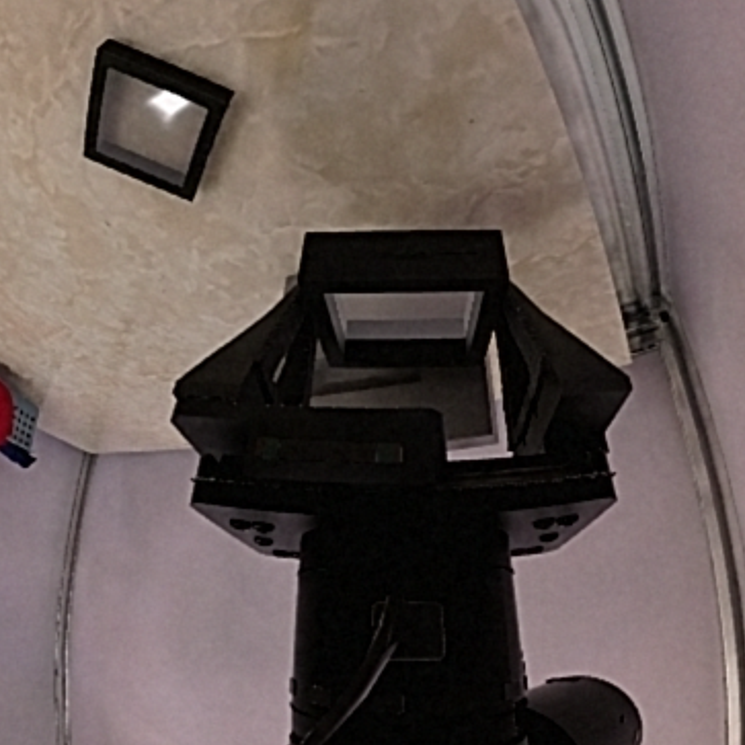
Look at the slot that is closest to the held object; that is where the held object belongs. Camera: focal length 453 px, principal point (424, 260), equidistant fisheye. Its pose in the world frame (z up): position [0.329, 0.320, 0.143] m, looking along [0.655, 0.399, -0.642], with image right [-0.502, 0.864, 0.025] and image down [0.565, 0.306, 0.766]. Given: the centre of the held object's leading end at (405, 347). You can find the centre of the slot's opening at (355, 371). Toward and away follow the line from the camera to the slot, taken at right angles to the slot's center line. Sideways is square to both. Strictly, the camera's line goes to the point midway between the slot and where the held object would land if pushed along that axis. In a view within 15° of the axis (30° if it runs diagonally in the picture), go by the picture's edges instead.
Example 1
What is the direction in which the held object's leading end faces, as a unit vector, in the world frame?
[0.87, 0.48, -0.05]

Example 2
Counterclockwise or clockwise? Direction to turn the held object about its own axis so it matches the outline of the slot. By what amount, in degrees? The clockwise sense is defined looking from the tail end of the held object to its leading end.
0°

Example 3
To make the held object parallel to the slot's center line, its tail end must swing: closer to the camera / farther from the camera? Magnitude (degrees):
Farther, 15°

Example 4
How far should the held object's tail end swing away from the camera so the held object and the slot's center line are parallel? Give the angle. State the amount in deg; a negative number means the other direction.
15

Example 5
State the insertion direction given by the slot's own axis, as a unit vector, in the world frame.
[0.66, 0.75, 0.00]
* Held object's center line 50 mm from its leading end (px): (403, 287)
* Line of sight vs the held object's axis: 26°
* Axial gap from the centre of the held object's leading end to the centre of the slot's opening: 14.9 mm
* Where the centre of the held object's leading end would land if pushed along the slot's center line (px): (416, 361)
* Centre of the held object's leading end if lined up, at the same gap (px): (341, 358)
